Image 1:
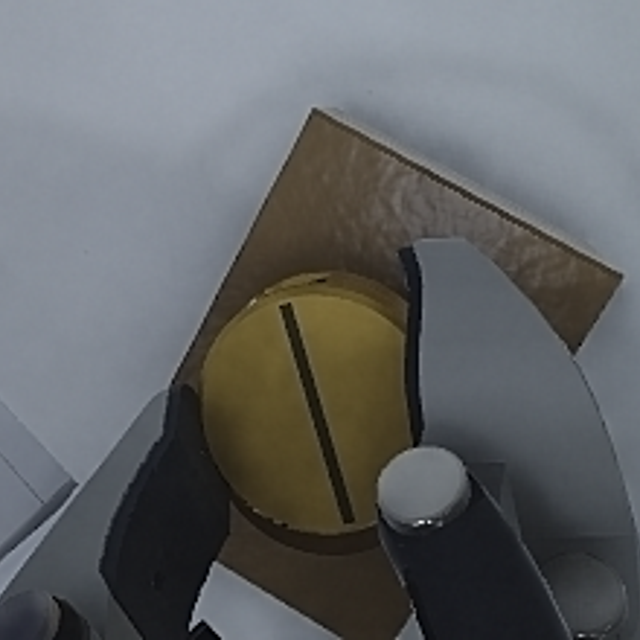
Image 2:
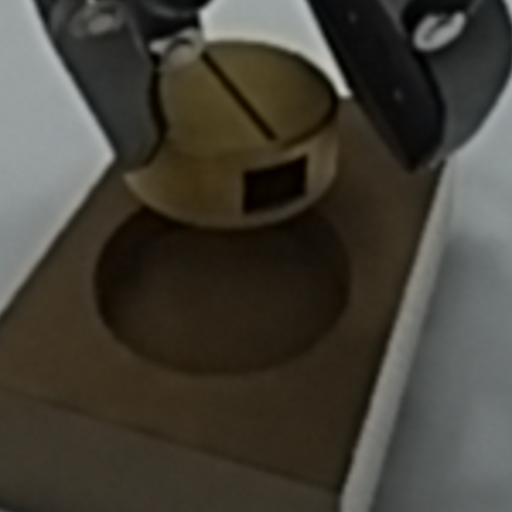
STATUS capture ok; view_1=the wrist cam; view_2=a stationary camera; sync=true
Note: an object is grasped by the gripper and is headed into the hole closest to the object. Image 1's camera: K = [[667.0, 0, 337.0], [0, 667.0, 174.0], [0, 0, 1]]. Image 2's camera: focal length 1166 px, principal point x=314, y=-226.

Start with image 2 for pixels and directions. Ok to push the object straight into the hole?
Not yet. Swing the object's back end 4° to the near side, pivoting on its leading end. Move the object 17.9 mm to the near side. Then guide it straight in.
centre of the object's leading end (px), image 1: x=330, y=378
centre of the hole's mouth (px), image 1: x=321, y=446
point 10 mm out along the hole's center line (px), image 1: x=312, y=473
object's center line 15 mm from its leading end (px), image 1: x=318, y=411
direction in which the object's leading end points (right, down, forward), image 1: [0.12, -0.04, 0.99]
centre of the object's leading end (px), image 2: x=230, y=163
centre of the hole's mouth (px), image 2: x=223, y=269
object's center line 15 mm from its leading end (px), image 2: x=231, y=93
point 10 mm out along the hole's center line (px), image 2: x=224, y=224
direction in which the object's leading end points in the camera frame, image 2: [-0.04, 0.96, 0.28]
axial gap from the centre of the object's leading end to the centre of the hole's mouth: 8.7 mm
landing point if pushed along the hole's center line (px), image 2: x=229, y=200
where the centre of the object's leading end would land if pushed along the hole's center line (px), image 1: x=337, y=360
